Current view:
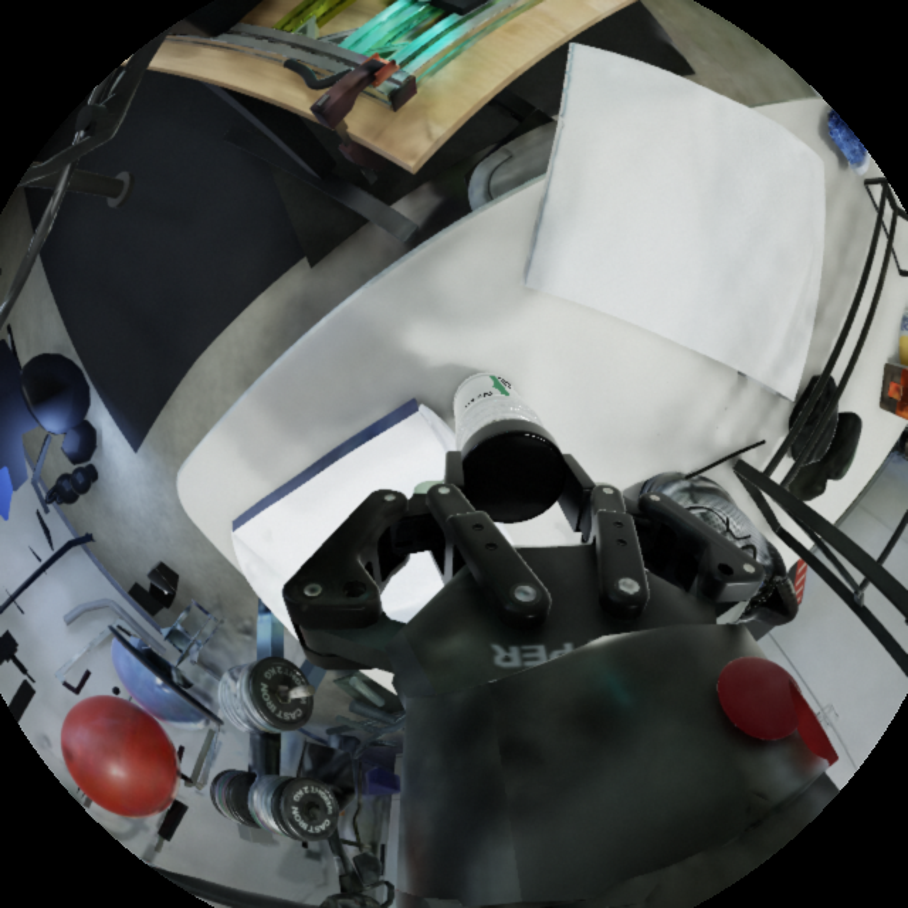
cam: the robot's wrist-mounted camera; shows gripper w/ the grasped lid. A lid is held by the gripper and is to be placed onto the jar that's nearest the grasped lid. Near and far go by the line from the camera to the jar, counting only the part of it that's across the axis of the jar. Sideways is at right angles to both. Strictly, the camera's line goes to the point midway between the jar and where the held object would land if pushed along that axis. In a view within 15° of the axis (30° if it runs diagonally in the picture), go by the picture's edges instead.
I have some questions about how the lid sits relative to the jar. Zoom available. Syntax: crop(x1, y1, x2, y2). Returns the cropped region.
crop(390, 340, 580, 530)
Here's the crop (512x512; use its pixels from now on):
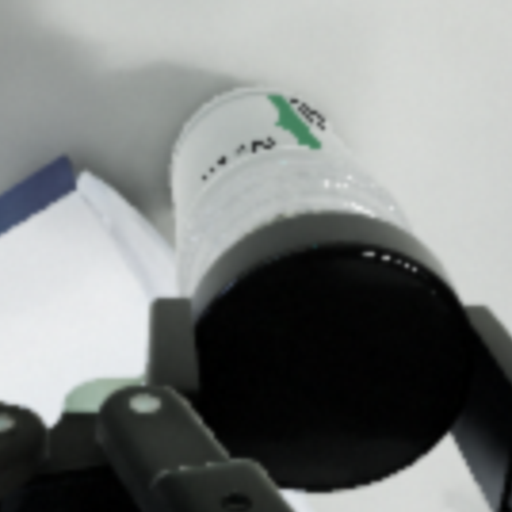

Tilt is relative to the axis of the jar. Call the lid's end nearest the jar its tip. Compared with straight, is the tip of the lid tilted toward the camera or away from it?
The tip is tilted 6° toward the camera.

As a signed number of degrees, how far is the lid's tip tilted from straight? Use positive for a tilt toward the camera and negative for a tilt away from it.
+6°

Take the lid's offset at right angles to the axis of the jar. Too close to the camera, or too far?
Too far.

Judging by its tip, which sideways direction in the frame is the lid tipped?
Right

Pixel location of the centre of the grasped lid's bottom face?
(323, 340)

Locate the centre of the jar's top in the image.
(312, 308)

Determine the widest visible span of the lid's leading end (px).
281 px

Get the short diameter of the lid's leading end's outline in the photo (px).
238 px

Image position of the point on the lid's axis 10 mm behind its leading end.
(330, 371)

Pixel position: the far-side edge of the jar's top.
(349, 406)

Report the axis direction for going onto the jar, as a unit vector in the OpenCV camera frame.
[-0.01, -0.38, 0.93]

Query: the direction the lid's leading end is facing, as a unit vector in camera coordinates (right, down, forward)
[0.02, -0.49, 0.87]

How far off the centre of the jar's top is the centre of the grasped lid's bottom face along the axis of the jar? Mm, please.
4 mm

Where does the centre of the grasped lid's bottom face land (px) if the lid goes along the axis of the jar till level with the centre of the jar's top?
(319, 330)
